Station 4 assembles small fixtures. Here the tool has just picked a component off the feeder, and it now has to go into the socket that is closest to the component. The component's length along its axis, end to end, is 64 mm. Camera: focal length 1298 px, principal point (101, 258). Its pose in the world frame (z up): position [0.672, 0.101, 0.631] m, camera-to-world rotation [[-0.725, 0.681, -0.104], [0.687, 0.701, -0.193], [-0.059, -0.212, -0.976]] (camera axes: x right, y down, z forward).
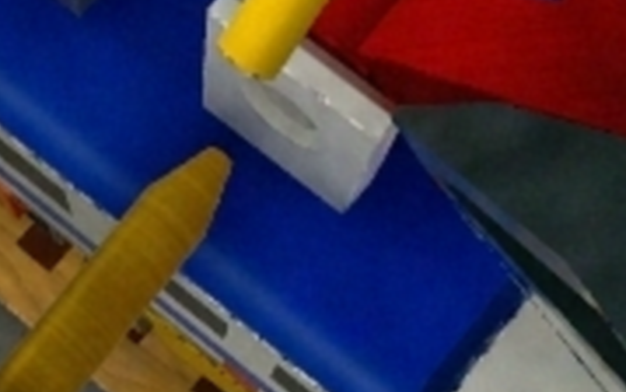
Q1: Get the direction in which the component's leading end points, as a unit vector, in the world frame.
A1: [-0.98, -0.15, -0.10]
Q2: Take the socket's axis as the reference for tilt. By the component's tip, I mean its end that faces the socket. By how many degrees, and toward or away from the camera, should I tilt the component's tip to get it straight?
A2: 7 degrees, toward the camera.
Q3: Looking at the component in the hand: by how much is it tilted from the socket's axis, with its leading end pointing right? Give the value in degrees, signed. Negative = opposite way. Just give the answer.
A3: -1
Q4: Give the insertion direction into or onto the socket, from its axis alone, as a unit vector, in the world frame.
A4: [-0.99, -0.11, 0.02]
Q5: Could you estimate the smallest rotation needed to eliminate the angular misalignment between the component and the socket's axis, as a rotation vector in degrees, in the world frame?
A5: [-1, 7, -2]
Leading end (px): (220, 157)
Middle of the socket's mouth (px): (282, 112)
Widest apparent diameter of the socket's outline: 92 px
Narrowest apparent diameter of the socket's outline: 26 px
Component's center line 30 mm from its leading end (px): (45, 372)
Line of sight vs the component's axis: 70°
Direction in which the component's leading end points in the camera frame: [0.62, -0.75, 0.23]
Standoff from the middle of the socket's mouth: 8.3 mm
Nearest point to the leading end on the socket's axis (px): (234, 170)
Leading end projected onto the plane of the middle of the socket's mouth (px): (269, 99)
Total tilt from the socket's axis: 8°
